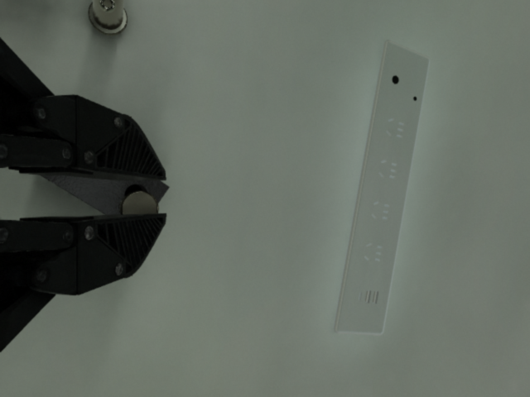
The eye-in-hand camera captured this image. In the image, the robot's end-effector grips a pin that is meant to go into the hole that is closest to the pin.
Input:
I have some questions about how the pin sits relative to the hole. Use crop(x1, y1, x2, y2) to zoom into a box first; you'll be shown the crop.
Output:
crop(90, 160, 190, 260)
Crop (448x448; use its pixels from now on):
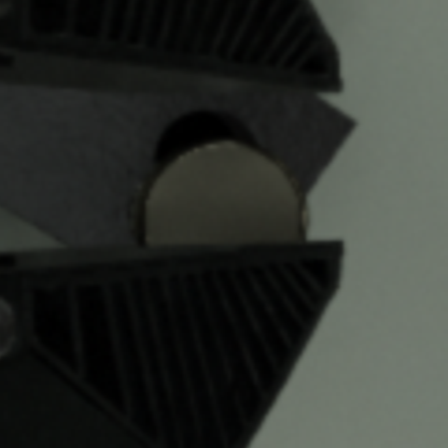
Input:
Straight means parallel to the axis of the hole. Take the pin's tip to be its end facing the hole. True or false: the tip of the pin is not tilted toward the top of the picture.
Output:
True
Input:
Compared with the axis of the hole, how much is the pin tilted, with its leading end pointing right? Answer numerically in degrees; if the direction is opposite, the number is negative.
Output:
-1
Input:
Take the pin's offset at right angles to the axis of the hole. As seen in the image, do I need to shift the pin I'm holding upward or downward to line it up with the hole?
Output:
upward
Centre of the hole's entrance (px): [207, 159]
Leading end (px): [178, 215]
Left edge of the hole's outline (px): [154, 160]
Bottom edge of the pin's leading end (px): [179, 263]
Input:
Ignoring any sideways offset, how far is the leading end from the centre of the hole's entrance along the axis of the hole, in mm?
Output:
Can't tell exactly from nearly end-on: roughly 0 to 14 mm. A side view would settle it.
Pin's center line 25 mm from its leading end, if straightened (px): [189, 227]
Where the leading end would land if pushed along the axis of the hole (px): [177, 214]
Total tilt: 4°
